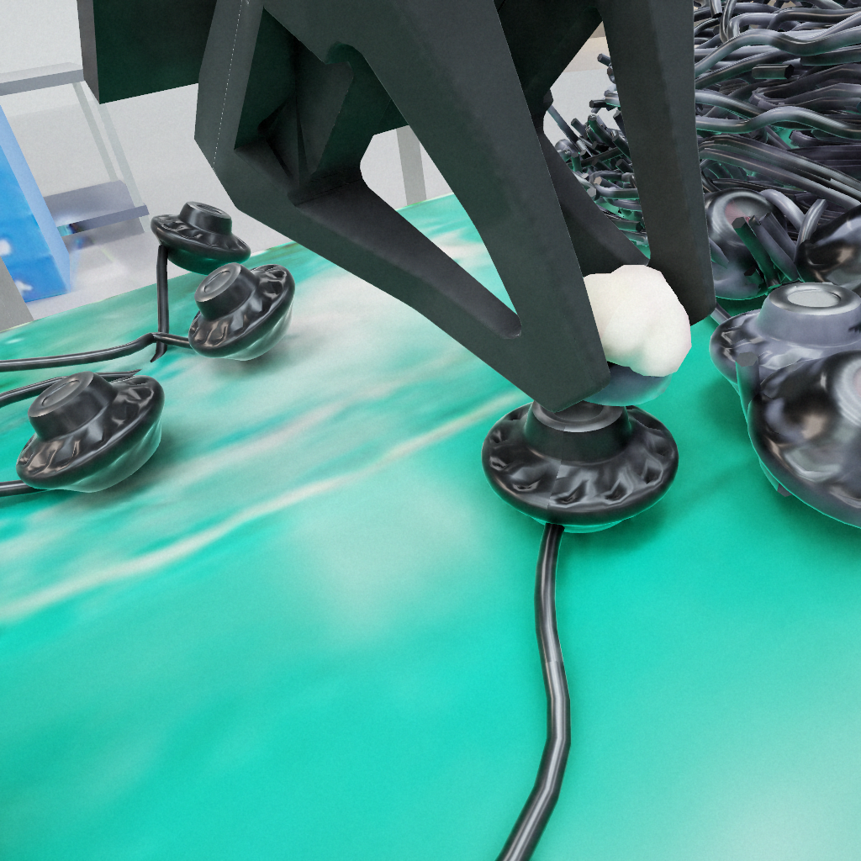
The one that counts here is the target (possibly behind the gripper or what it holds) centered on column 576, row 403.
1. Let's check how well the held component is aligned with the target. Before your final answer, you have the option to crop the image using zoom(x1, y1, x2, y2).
zoom(470, 200, 760, 490)
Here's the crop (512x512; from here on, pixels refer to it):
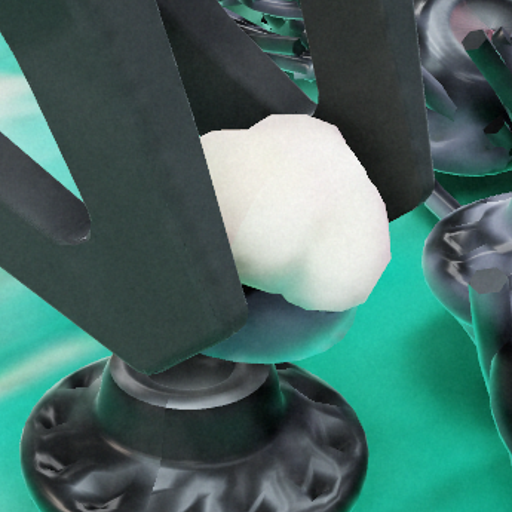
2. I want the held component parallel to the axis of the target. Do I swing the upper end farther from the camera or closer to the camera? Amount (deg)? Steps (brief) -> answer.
If it were straight, the held component would be seen about 60° from end-on
It's seen about 55° from end-on
Its upper end leans 60 - 55 = 5° closer to the camera, so its bottom points farther from the camera
=> farther, 5°
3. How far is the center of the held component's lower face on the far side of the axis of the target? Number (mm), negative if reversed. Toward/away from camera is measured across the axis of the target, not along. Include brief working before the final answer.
Bottom at (238, 290), target at (188, 358)
Gap along the axis ≈ 8.2 mm
Pushed straight on, it lands at (235, 352)
Its miss has a component of 6.5 px farther from the camera
Scale that way ≈ 4.82 px/mm
Offset = 6.5 / 4.82 = 1.3 mm
=> 1.3
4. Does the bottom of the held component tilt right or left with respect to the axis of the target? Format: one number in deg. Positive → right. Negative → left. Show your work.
Bottom at (238, 290)
10 mm back along its center line: (256, 212)
If it were straight, that would be at (240, 207)
The difference has a component of 15.5 px right
At about 9.95 px/mm, that's 15.5 / 9.95 = 1.6 mm
Its upper end leans asin(1.6 / 10) = 9° that way, so its bottom points left
=> -9
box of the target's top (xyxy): [107, 316, 272, 406]
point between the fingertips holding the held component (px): (298, 284)
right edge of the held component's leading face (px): (355, 304)
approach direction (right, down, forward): [0.13, 0.81, 0.57]
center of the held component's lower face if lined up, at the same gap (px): (189, 297)
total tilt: 11°
